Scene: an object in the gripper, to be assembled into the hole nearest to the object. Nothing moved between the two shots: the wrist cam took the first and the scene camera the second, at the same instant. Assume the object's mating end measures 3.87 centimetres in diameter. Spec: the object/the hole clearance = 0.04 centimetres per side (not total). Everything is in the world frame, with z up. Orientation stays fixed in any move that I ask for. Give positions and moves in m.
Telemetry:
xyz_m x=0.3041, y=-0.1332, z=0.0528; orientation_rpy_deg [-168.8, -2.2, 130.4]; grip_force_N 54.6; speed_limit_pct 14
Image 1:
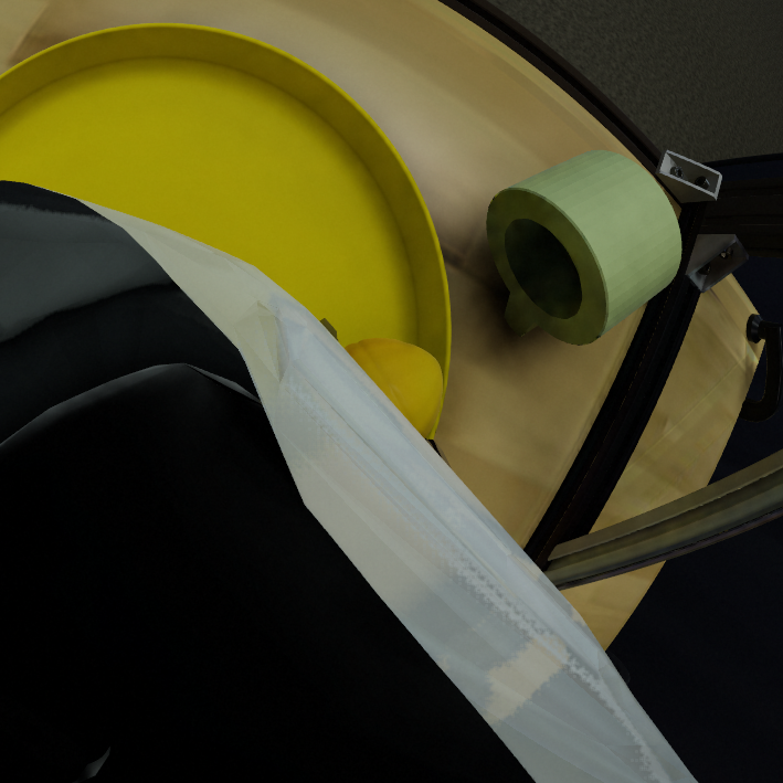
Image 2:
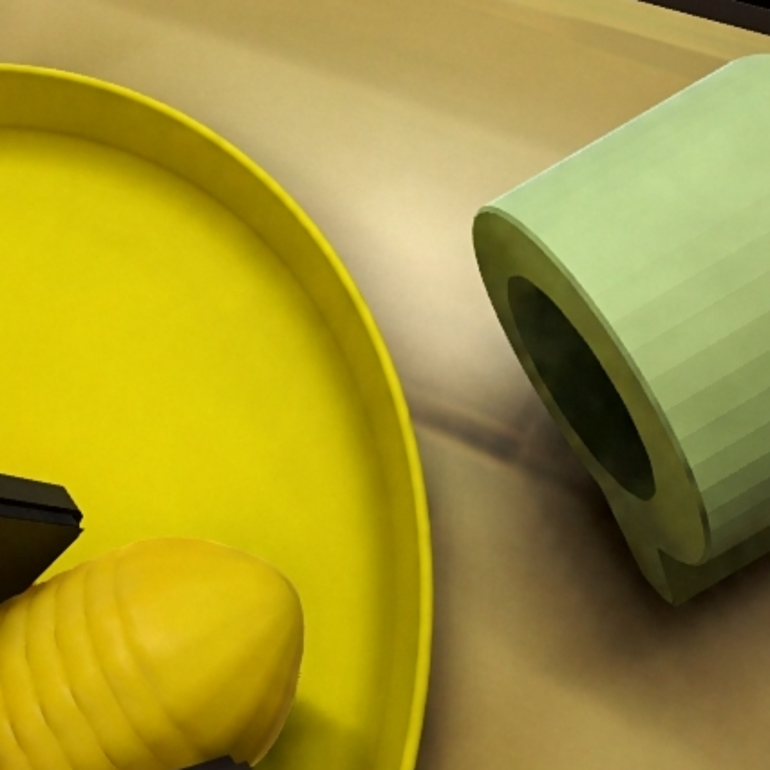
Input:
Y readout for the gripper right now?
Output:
-0.1332 m
